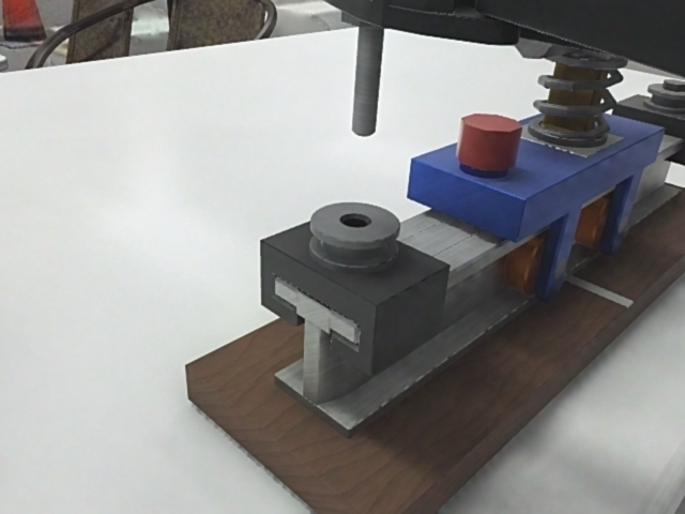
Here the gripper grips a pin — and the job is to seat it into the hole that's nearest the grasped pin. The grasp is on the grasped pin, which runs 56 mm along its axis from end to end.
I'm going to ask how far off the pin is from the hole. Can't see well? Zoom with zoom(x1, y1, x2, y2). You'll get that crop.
zoom(180, 60, 480, 360)
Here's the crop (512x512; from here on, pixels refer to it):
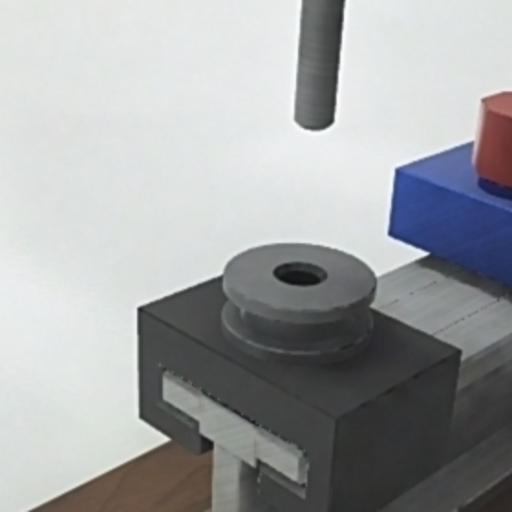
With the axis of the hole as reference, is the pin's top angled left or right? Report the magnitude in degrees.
right, 0.4°
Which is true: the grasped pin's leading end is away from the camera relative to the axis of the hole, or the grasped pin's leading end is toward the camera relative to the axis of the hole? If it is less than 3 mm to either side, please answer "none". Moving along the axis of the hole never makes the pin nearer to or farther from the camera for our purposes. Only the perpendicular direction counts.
none
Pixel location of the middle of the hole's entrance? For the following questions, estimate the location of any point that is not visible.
(300, 274)
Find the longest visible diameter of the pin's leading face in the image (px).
42 px
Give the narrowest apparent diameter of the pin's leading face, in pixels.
13 px
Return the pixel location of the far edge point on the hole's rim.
(301, 263)
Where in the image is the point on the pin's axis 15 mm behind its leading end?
(321, 21)
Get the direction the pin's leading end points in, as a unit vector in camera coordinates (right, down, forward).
[-0.06, 0.87, 0.49]
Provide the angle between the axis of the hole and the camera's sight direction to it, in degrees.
64.2°
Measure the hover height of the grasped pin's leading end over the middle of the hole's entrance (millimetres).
24 mm
